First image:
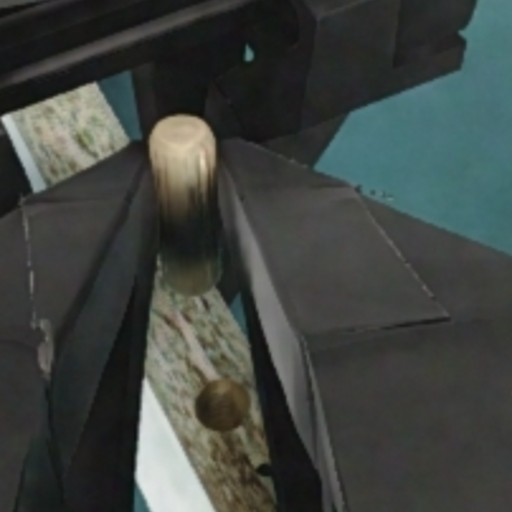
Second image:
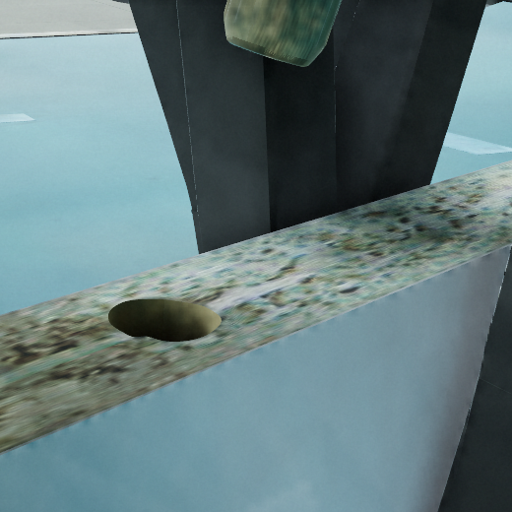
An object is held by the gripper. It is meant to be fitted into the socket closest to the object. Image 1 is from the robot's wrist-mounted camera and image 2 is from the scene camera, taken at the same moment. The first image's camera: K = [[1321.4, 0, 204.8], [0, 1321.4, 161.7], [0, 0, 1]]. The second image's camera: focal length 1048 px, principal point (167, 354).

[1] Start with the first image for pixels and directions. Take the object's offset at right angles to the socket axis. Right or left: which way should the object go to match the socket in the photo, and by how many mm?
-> Right, 3 mm
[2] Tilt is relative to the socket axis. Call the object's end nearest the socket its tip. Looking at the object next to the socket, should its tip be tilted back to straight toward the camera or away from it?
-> Its tip should be tilted back away from the camera.
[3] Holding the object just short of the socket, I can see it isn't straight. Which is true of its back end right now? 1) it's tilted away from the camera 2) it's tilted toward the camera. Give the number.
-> 1
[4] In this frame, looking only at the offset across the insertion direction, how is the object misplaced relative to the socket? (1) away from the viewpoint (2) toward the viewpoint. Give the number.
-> 1
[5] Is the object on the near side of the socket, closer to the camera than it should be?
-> No
